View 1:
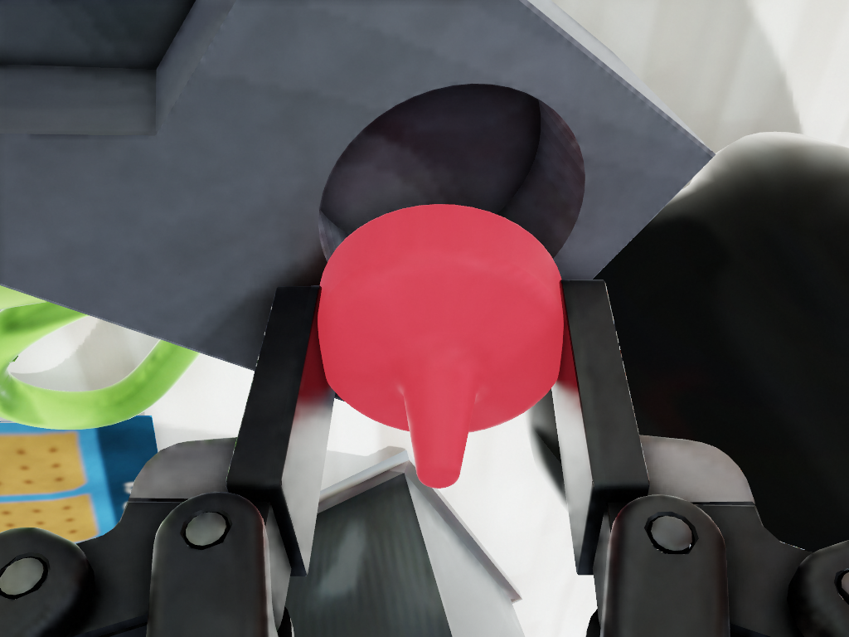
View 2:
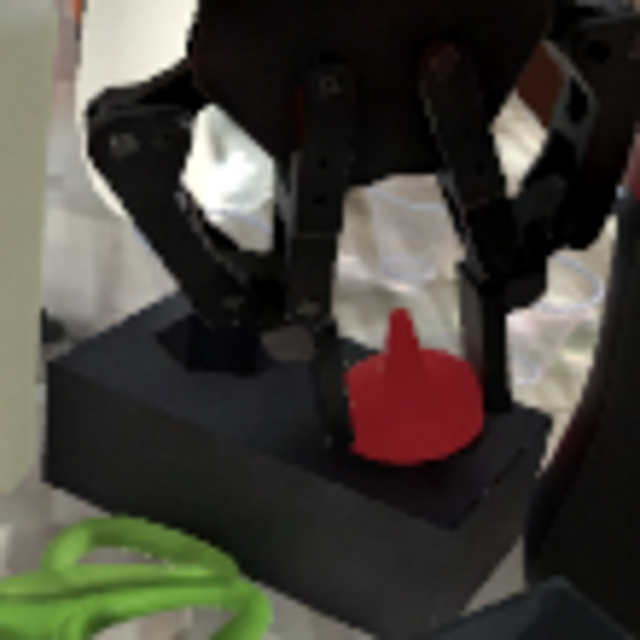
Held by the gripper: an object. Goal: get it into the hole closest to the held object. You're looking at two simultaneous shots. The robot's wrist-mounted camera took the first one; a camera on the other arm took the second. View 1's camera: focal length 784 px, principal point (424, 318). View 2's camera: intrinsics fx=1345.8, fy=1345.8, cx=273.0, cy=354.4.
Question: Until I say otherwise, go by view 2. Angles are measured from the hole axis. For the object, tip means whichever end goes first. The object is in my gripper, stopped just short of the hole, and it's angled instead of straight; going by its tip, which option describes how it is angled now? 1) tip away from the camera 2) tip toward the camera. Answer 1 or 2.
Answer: 1
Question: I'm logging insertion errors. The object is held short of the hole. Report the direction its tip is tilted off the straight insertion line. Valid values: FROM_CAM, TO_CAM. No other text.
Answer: FROM_CAM
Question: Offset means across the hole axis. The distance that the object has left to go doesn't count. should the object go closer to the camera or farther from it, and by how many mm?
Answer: farther from the camera, 13.4 mm
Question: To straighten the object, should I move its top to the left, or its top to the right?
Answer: Top to the right
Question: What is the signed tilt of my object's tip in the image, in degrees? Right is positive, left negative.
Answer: 14°
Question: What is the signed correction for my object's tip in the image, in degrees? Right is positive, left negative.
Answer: -14°
